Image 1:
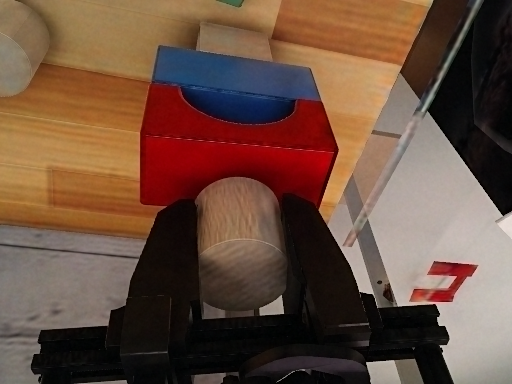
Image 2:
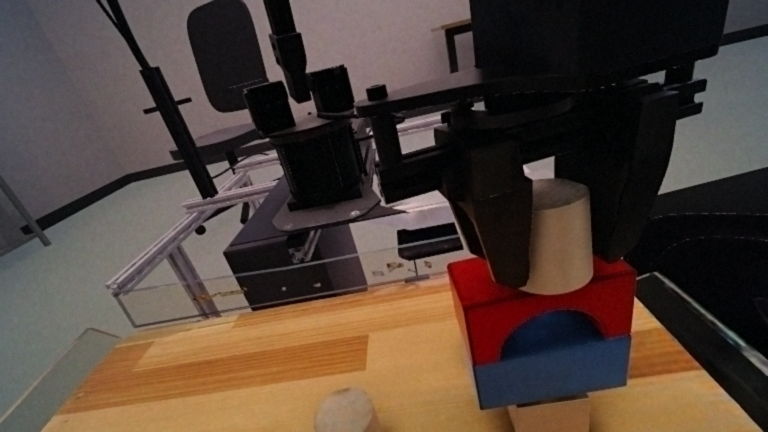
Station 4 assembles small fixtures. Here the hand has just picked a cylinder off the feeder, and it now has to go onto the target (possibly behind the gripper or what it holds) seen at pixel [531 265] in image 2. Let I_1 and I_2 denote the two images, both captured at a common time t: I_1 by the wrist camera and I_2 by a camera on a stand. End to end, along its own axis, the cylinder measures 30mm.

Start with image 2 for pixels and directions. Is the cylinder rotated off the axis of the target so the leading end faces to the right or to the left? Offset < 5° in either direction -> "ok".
ok
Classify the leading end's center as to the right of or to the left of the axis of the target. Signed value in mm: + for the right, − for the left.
5
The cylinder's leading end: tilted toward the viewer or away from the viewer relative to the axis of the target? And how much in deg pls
5° toward
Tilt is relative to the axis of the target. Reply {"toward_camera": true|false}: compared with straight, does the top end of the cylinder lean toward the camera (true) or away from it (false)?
{"toward_camera": false}
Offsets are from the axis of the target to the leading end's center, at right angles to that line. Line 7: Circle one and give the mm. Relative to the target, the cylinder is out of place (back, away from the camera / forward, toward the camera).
Forward, toward the camera, 9 mm
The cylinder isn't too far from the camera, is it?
No, it isn't.
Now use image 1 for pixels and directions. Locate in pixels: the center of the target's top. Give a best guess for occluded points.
(236, 179)
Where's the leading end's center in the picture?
(236, 211)
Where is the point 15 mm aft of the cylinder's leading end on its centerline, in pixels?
(238, 243)
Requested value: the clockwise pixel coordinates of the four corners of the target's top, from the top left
(139, 132), (340, 150), (317, 218), (139, 206)
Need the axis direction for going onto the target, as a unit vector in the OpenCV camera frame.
[-0.07, -0.66, 0.75]
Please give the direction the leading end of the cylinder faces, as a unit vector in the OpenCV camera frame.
[-0.08, -0.59, 0.81]
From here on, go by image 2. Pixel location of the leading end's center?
(546, 271)
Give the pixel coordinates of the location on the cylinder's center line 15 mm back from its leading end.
(542, 233)
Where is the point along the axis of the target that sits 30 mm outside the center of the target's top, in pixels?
(527, 194)
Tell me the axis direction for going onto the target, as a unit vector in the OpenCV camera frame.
[0.23, 0.87, 0.43]
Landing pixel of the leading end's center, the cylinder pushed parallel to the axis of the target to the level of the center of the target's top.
(546, 281)
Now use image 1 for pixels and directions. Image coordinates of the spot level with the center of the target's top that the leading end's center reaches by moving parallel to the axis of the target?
(235, 203)
